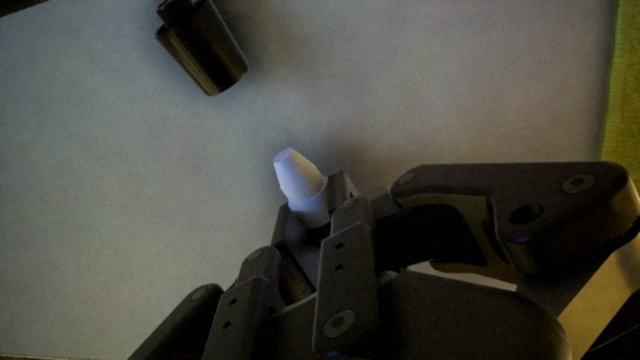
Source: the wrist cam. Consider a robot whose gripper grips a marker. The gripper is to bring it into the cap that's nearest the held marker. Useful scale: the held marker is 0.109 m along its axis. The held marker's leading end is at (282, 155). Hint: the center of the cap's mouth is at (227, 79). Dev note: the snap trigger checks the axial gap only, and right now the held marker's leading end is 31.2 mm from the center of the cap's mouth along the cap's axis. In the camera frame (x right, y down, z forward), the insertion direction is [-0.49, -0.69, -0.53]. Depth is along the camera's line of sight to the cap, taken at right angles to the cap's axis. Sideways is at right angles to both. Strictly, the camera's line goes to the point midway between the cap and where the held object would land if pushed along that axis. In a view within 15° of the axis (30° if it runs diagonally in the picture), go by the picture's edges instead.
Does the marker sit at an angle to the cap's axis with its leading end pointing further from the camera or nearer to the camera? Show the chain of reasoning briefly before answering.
Leading end at (282, 155)
30 mm back along its center line: (326, 218)
If it were straight, that would be at (325, 212)
The difference has a component of 5.4 px nearer to the camera
At about 1.59 px/mm, that's 5.4 / 1.59 = 3.4 mm
Its back end leans asin(3.4 / 30) = 7° that way, so its leading end points further from the camera
So: Further

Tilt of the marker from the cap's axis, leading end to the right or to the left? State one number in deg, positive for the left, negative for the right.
-2

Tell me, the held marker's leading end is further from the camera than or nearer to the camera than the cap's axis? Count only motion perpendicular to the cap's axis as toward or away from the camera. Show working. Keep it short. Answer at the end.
Leading end at (282, 155), cap at (227, 79)
Gap along the axis ≈ 31.2 mm
Pushed straight in, it lands at (229, 82)
Its miss has a component of 3.0 px nearer to the camera
Scale that way ≈ 0.95 px/mm
Offset = 3.0 / 0.95 = 3.2 mm
So: Nearer
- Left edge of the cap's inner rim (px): (208, 93)
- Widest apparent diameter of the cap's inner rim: 47 px
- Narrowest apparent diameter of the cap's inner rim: 14 px
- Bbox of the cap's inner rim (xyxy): [208, 65, 247, 94]
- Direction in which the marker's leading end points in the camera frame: [-0.50, -0.75, -0.43]
